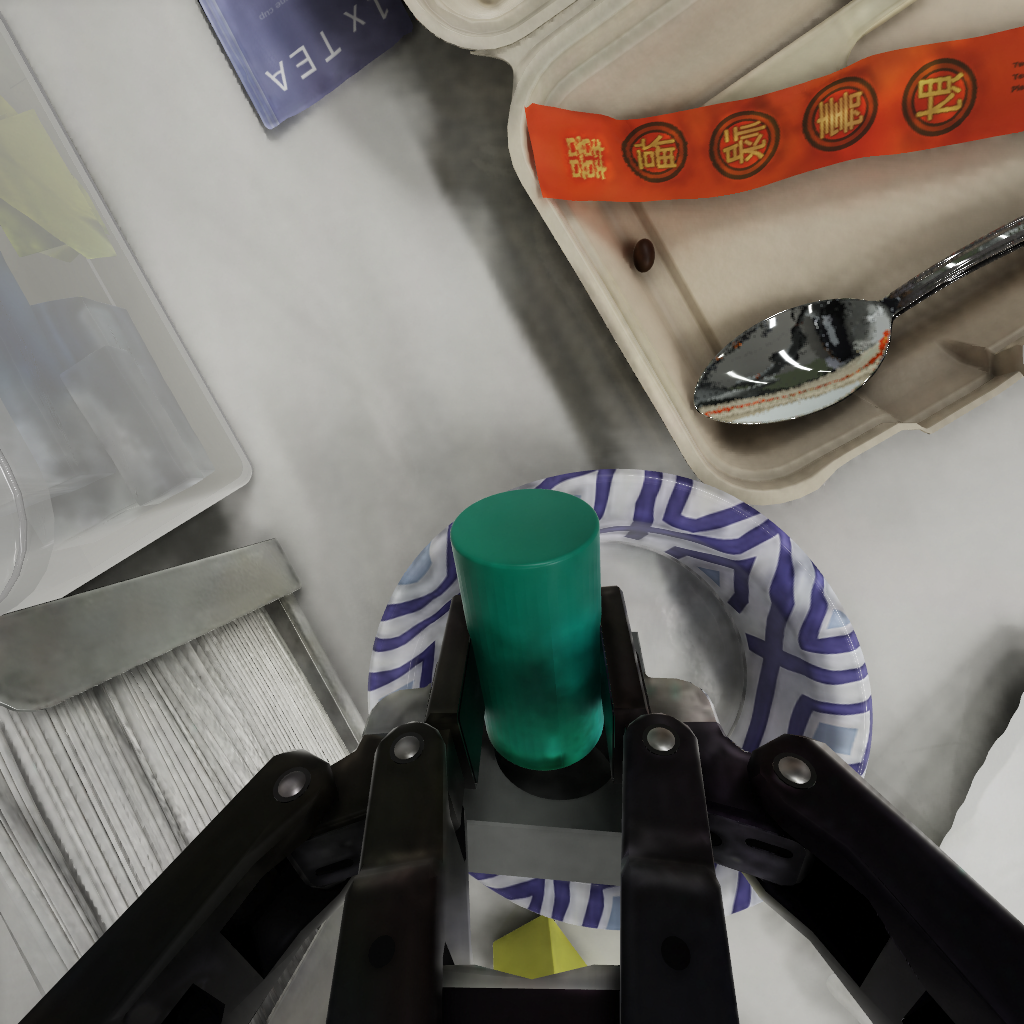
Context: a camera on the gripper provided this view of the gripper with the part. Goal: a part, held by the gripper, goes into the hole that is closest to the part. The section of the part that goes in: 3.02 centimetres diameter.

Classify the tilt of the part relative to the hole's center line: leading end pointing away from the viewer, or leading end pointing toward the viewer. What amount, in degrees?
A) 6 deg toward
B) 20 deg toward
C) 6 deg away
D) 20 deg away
C

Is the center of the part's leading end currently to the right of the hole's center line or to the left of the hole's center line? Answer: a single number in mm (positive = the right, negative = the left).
-3

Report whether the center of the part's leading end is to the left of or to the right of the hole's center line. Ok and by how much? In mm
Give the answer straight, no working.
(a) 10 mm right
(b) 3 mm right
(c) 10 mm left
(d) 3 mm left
d

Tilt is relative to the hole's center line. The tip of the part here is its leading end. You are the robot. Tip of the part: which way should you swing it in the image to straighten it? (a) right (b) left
b

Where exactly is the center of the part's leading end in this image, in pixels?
[544, 718]

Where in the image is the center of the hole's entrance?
[556, 744]

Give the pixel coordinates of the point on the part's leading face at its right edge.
[603, 718]

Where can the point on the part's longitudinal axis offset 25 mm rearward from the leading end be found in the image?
[537, 646]

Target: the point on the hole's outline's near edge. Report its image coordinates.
[555, 800]

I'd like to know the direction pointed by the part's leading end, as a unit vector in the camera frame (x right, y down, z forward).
[0.09, 0.86, 0.50]

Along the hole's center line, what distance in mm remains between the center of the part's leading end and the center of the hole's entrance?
10 mm

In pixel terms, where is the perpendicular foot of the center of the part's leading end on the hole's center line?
[557, 716]

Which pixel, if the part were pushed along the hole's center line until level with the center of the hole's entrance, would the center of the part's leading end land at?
[544, 745]
